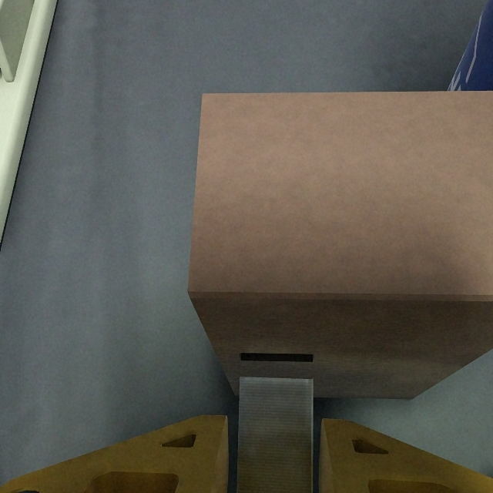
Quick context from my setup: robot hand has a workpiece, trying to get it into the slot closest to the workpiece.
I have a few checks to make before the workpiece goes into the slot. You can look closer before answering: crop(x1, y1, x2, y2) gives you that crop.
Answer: crop(160, 263, 390, 493)
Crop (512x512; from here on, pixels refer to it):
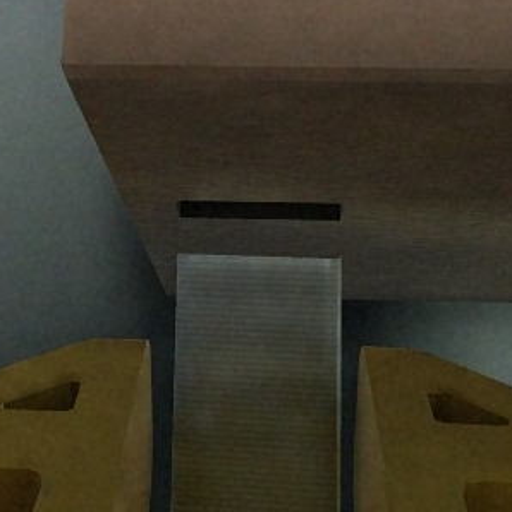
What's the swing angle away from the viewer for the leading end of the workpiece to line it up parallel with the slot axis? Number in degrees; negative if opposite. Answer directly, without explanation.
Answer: 12
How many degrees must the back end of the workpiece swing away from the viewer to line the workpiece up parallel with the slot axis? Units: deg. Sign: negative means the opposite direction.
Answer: -12
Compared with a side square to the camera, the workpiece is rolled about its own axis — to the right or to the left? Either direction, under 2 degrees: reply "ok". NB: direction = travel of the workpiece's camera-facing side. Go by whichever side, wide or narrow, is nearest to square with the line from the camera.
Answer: left
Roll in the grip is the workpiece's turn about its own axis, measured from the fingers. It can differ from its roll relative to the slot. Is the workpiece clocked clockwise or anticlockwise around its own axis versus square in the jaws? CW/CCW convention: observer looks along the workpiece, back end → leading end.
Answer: anticlockwise
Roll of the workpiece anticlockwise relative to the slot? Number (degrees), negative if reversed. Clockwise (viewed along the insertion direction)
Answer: 7
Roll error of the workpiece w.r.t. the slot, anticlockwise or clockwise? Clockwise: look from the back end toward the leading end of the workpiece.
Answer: anticlockwise
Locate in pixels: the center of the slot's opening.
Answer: [259, 210]
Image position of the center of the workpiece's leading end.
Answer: [260, 255]
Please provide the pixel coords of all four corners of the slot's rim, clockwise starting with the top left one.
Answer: [174, 200], [345, 203], [340, 220], [179, 217]
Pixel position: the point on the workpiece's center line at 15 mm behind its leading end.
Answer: [257, 449]
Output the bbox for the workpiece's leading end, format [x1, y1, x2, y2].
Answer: [175, 251, 341, 259]
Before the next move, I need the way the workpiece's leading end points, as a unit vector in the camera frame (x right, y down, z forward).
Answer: [0.03, -0.98, 0.20]
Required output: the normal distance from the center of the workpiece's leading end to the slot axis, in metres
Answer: 0.0005 m
